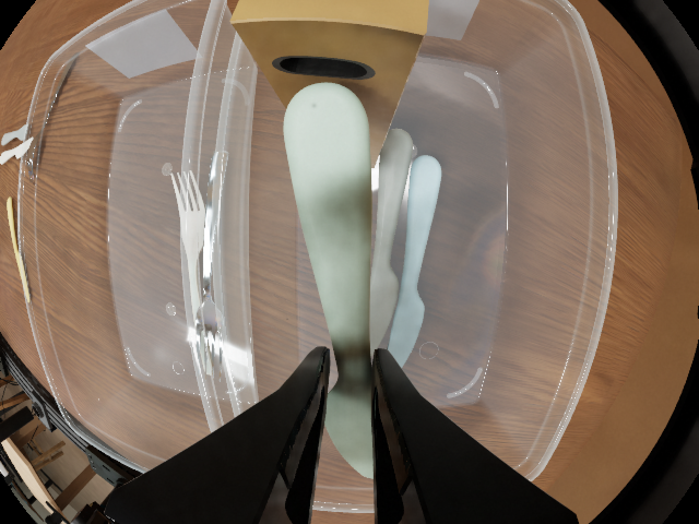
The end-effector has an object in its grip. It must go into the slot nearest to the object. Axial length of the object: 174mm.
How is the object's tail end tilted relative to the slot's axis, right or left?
right
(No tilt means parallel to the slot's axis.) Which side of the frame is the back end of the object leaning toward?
Right
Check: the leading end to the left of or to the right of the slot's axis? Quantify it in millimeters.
right, 0.3 mm
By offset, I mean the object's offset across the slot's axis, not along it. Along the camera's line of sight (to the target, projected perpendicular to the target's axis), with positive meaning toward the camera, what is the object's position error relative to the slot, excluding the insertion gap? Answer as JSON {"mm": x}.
{"mm": -2.1}
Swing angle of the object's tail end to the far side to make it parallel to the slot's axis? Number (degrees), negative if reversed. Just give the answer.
-8
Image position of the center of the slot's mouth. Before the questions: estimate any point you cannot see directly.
(322, 67)
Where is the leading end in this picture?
(319, 83)
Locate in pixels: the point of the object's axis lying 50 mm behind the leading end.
(341, 262)
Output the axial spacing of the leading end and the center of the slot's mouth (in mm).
4.1 mm
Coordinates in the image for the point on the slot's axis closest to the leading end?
(319, 80)
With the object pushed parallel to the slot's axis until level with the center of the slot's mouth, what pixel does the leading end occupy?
(322, 71)
